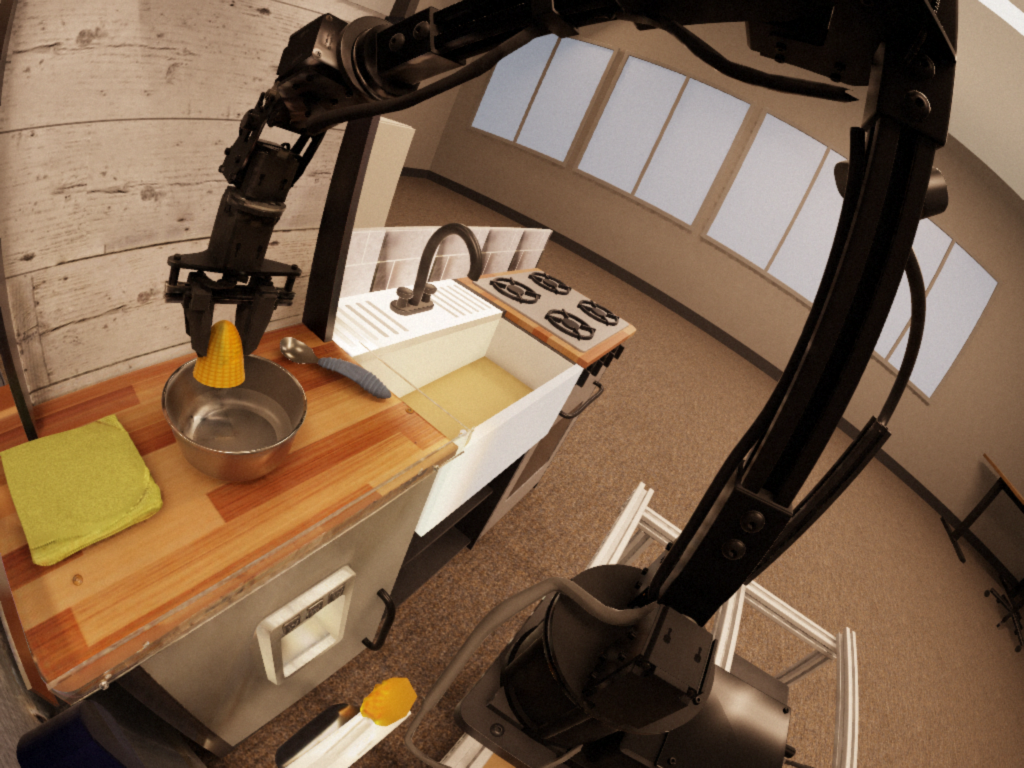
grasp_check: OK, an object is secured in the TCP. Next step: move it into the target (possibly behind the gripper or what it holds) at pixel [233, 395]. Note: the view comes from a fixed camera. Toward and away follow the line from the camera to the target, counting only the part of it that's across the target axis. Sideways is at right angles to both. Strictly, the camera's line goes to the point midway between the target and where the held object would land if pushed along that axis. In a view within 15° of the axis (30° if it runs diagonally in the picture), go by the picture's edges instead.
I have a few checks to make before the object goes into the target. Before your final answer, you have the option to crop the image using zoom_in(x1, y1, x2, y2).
zoom_in(80, 240, 370, 530)
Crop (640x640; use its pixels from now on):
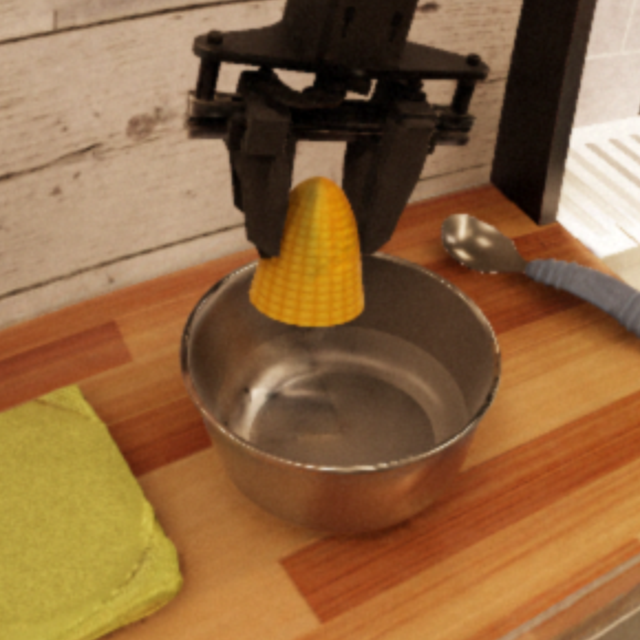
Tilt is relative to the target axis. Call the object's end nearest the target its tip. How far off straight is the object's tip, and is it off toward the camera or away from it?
11°, toward the camera
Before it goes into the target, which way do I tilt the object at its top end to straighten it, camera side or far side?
Camera side
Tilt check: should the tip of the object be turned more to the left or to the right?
right
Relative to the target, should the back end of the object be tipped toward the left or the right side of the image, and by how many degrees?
Toward the left side, 6 degrees
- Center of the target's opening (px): (339, 343)
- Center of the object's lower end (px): (306, 297)
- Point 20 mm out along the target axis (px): (340, 296)
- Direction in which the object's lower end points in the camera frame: [-0.35, 0.89, 0.31]
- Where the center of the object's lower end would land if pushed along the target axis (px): (307, 339)
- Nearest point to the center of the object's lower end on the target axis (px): (339, 301)
